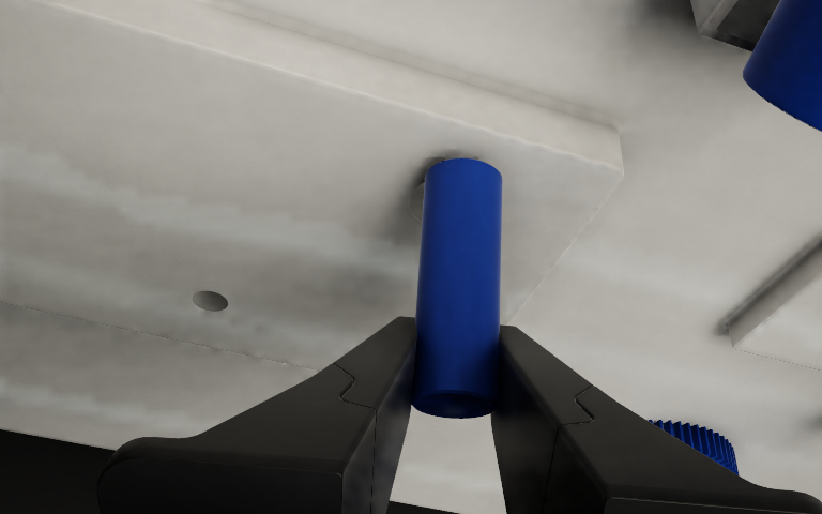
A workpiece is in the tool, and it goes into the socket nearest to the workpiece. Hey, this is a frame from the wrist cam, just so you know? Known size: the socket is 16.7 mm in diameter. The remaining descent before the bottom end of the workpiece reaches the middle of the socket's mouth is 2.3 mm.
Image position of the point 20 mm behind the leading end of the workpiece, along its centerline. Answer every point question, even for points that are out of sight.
(459, 264)
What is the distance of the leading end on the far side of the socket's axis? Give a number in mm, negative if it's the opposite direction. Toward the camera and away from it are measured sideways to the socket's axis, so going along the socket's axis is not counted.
-10.9
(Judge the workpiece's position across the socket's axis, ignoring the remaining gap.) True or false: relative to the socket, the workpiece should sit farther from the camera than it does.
True
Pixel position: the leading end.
(463, 177)
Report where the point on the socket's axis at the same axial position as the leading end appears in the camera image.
(447, 212)
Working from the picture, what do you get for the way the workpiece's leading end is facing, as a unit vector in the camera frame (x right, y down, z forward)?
[0.06, -0.89, 0.45]
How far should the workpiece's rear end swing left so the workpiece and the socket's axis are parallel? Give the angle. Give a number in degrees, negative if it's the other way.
-1
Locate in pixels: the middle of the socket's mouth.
(447, 204)
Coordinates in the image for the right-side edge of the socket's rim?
(486, 205)
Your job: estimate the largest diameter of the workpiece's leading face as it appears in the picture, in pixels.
77
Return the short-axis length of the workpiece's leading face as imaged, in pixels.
41
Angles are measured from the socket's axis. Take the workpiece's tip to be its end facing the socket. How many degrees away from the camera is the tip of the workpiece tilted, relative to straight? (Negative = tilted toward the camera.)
-11°
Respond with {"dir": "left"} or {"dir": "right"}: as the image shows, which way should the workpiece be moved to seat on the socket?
{"dir": "left"}
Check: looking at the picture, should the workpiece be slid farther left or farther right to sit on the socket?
Farther left
